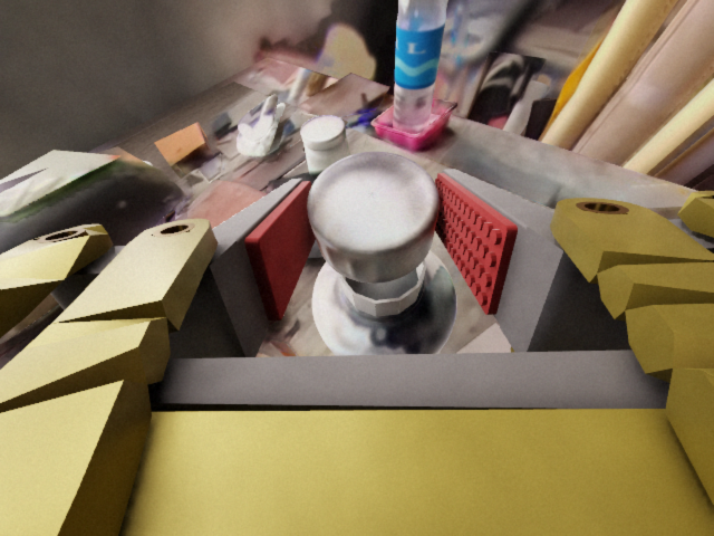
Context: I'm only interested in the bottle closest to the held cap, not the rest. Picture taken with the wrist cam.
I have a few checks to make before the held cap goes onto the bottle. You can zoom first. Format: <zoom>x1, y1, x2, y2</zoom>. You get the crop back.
<zoom>270, 130, 480, 340</zoom>
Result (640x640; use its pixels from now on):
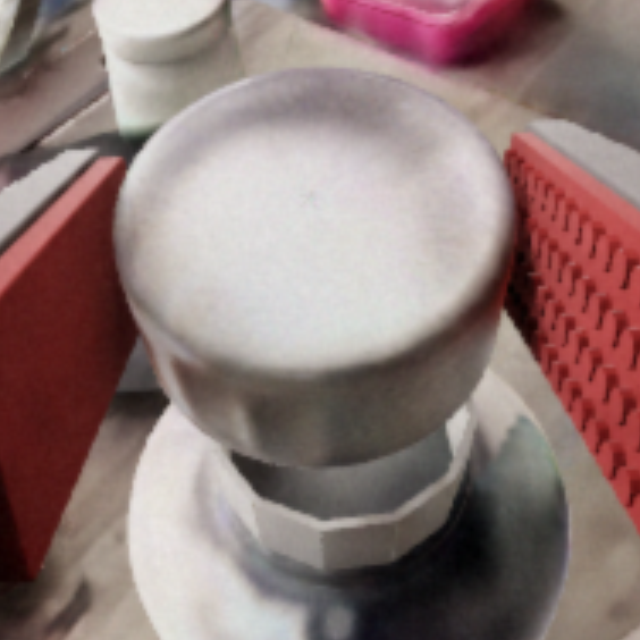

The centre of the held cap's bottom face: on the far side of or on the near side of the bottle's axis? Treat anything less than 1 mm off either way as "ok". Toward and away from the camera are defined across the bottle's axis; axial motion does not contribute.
Far side

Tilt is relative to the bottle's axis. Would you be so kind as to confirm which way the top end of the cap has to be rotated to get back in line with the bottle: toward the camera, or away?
Away

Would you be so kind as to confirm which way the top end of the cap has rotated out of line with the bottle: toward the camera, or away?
Toward
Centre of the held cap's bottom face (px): [318, 310]
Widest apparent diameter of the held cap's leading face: 351 px
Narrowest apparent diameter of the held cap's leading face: 290 px
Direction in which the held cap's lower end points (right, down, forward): [0.08, 0.45, 0.89]
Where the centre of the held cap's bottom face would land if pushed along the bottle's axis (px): [322, 386]
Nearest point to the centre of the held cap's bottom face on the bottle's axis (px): [337, 330]
